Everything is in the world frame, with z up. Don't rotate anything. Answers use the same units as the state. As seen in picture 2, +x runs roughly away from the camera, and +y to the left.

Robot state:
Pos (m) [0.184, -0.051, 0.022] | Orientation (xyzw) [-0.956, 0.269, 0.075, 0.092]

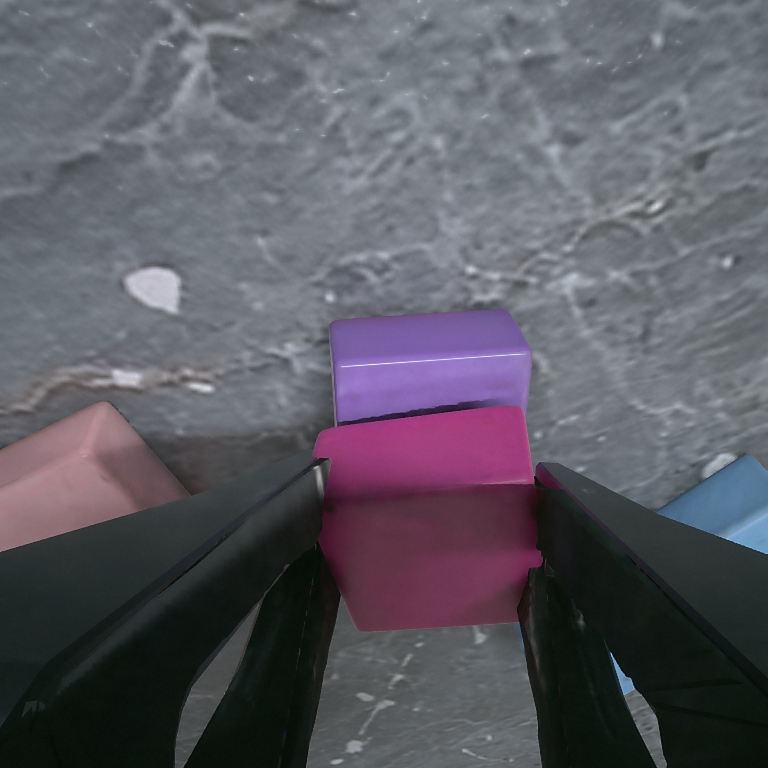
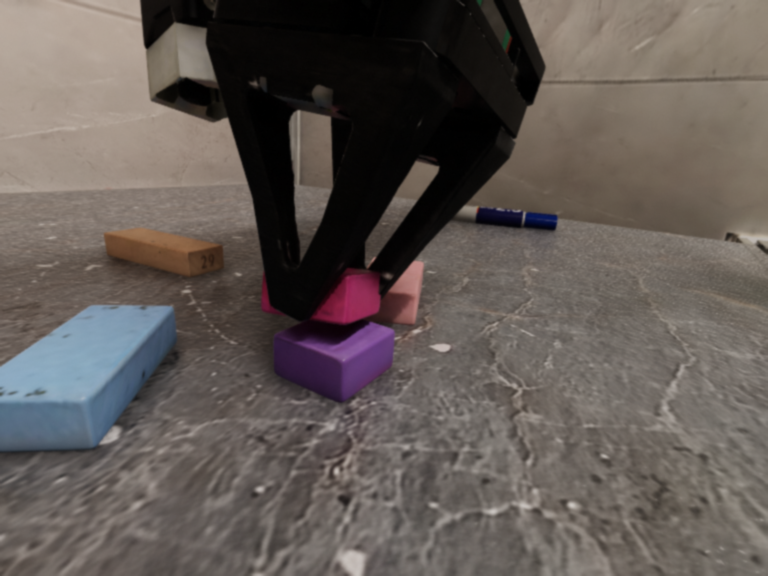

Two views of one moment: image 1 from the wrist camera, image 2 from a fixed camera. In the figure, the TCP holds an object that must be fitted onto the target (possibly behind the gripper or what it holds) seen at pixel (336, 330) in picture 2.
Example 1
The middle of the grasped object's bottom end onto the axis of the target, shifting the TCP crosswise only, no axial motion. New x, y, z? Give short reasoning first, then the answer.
Now at [0.184, -0.051, 0.022]
Move by [-0.004, -0.005, 0.000]
x: 0.184 - 0.004 = 0.180
y: -0.051 - 0.005 = -0.056
z: 0.022 + 0.000 = 0.022
Answer: [0.180, -0.056, 0.022]
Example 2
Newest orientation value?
[-0.956, 0.269, 0.075, 0.092]
